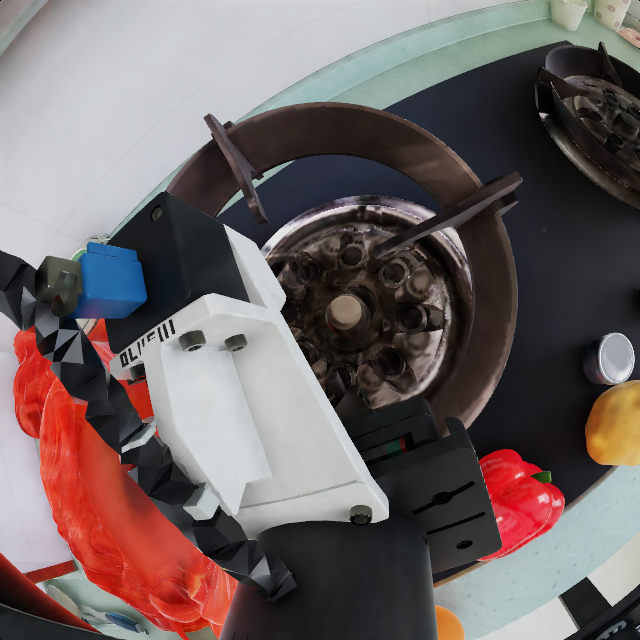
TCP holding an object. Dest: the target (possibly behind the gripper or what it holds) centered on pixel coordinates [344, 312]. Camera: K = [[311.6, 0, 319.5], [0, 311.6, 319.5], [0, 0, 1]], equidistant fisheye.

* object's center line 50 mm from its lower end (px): (292, 294)
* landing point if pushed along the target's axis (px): (329, 308)
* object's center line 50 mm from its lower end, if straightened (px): (289, 271)

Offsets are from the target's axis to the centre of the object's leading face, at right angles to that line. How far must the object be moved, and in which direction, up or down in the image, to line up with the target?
4.3 mm down

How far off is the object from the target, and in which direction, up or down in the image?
4.3 mm up
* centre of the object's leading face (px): (318, 297)

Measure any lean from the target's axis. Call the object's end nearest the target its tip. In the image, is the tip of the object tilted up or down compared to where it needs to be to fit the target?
up

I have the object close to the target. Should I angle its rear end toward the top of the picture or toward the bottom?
Top

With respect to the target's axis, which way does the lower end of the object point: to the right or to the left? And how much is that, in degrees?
left, 1 deg
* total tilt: 14 deg
